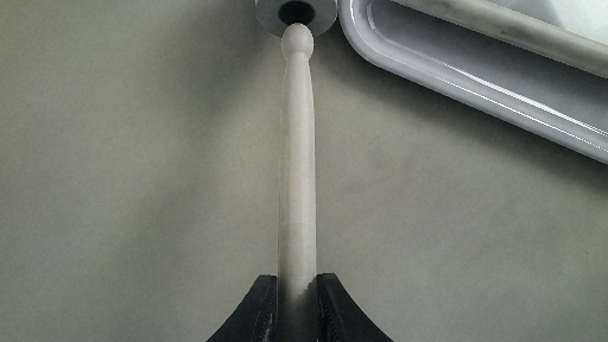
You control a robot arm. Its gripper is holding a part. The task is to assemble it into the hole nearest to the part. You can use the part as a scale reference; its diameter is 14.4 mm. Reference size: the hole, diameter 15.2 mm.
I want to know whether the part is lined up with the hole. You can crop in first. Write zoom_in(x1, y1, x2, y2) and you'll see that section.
zoom_in(220, 0, 370, 150)
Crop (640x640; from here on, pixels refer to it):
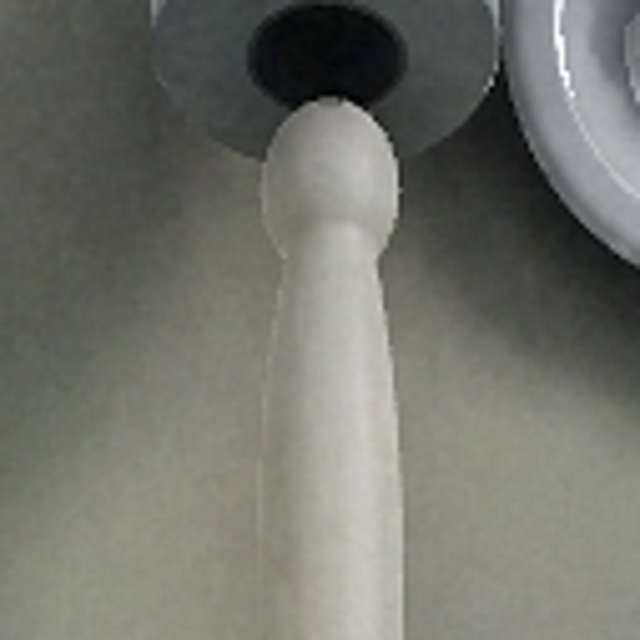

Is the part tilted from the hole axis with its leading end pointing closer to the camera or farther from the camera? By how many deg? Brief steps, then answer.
If it were straight, the part would be seen about 51° from end-on
It's seen about 51° from end-on
Its rear end leans 51 - 51 = 0°
Answer: 0°

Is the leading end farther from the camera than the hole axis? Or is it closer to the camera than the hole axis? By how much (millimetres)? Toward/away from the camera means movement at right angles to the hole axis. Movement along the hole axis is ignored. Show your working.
Leading end at (330, 112), hole at (326, 60)
Gap along the axis ≈ 2.7 mm
Pushed straight in, it lands at (330, 90)
Its miss has a component of 29.2 px farther from the camera
Scale that way ≈ 6.77 px/mm
Offset = 29.2 / 6.77 = 4.3 mm
Answer: 4.3 mm farther
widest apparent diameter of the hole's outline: 147 px
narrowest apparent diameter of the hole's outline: 106 px
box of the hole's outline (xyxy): [253, 5, 399, 111]
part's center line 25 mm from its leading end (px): (329, 322)
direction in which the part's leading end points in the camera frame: [0.00, -0.96, 0.27]
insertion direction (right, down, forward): [-0.01, -0.97, 0.26]
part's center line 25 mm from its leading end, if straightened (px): (331, 323)
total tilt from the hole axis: 1°
